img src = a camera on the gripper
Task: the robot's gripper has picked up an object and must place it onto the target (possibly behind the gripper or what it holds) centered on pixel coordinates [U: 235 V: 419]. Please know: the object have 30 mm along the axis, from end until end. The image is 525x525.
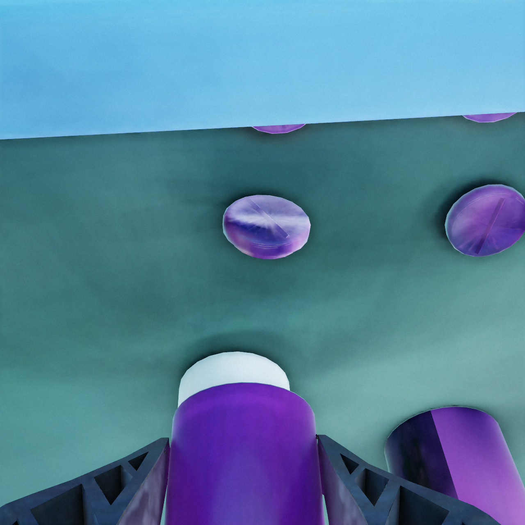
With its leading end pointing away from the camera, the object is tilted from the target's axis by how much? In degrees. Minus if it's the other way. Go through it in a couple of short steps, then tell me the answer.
If it were straight, the object would be seen about 53° from end-on
It's seen about 59° from end-on
Its rear end leans 59 - 53 = 6° away from the camera, so its leading end points toward the camera
Final answer: -6

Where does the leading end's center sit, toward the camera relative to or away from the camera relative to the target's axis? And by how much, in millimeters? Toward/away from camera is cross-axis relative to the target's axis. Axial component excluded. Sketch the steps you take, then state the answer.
Leading end at (244, 421), target at (235, 419)
Gap along the axis ≈ 2.7 mm
Pushed straight on, it lands at (243, 410)
Its miss has a component of 9.3 px toward the camera
Scale that way ≈ 3.15 px/mm
Offset = 9.3 / 3.15 = 3.0 mm
Final answer: toward, 3.0 mm

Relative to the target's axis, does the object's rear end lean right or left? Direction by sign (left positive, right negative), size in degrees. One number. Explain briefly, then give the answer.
Leading end at (244, 421)
10 mm back along its center line: (244, 470)
If it were straight, that would be at (245, 467)
The difference has a component of 1.2 px left
At about 5.52 px/mm, that's 1.2 / 5.52 = 0.2 mm
Its rear end leans asin(0.2 / 10) = 1° that way, so its leading end points right
Final answer: 1

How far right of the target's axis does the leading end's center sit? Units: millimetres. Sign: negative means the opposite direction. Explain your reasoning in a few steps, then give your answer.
Leading end at (244, 421), target at (235, 419)
Gap along the axis ≈ 2.7 mm
Pushed straight on, it lands at (243, 410)
Its miss has a component of 8.8 px right
Scale that way ≈ 5.05 px/mm
Offset = 8.8 / 5.05 = 1.7 mm
Final answer: 1.7
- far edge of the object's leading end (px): (244, 456)
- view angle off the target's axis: 53°
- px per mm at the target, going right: 5.0
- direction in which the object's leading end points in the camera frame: [-0.03, -0.71, 0.71]
